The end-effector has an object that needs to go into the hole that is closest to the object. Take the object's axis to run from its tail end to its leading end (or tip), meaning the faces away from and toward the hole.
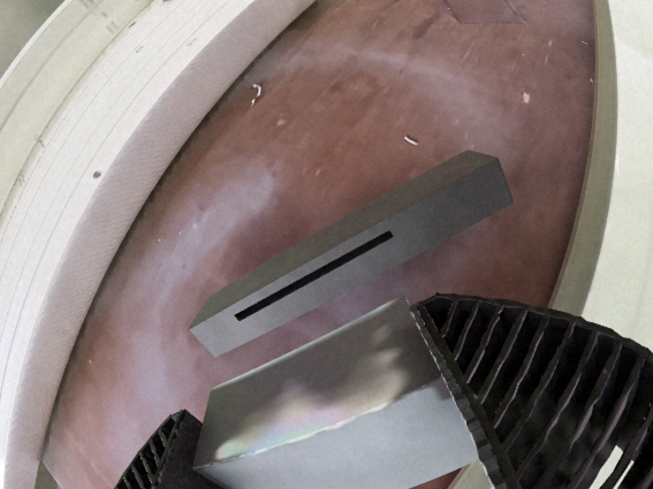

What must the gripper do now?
Tilt the object's tail end 3° left, pivoting on its leading end. Move the object 5.2 mm to the near side. Then guide it straight in.

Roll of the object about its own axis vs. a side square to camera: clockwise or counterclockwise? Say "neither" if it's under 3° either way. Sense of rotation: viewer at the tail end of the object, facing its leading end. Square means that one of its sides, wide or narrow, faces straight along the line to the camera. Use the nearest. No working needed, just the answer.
Counterclockwise
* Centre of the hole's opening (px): (307, 279)
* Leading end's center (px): (298, 351)
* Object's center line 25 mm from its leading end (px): (295, 436)
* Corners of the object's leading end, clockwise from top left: (211, 387), (403, 293), (406, 299), (216, 391)
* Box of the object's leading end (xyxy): [211, 293, 406, 391]
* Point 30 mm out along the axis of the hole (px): (300, 340)
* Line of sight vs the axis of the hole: 28°
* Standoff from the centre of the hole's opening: 27.6 mm
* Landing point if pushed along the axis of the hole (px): (305, 294)
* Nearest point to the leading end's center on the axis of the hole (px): (300, 334)
